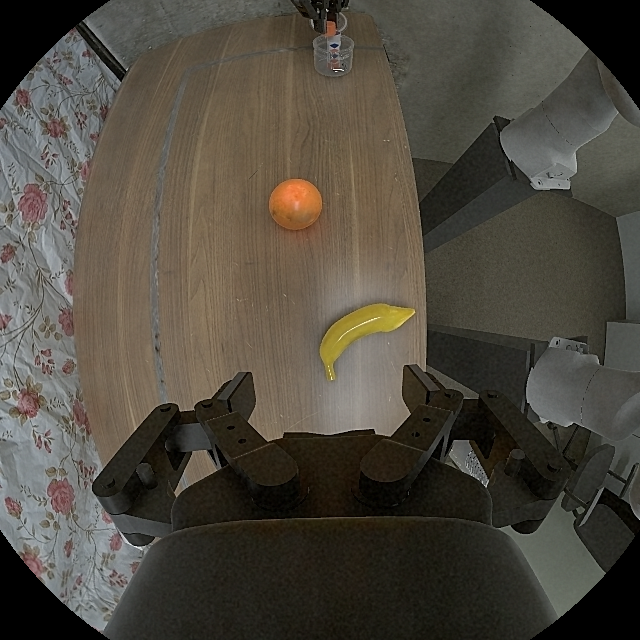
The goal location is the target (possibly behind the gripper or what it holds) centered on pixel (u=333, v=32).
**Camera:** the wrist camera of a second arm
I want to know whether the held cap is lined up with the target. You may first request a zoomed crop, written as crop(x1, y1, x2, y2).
crop(270, 0, 370, 100)
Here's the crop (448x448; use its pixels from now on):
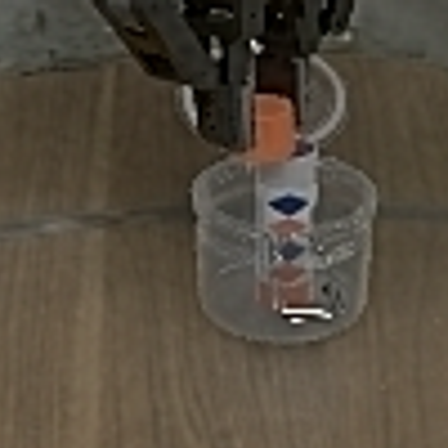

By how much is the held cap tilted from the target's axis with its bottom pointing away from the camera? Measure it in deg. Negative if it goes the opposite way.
-1

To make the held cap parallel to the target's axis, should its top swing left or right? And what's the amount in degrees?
3° right

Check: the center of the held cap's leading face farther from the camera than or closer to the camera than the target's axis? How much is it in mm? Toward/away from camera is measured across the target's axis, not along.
Unclear from this view: somewhere between 28.0 mm closer and 9.0 mm closer. I'd look again from closer, or from another side.

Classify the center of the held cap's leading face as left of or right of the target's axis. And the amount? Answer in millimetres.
10.2 mm left
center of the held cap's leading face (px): (261, 149)
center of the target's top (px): (286, 146)
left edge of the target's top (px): (256, 146)
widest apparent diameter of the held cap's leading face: 67 px
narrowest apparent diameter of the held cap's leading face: 26 px
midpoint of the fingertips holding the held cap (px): (255, 122)
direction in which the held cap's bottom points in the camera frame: [0.07, -0.02, 1.00]
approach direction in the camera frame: [0.02, -0.04, 1.00]
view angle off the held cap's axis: 61°

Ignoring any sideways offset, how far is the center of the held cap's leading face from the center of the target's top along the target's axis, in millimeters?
Unclear from this far: roughly 0 to 17 mm. A closer look would settle it.
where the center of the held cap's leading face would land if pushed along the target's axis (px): (261, 158)
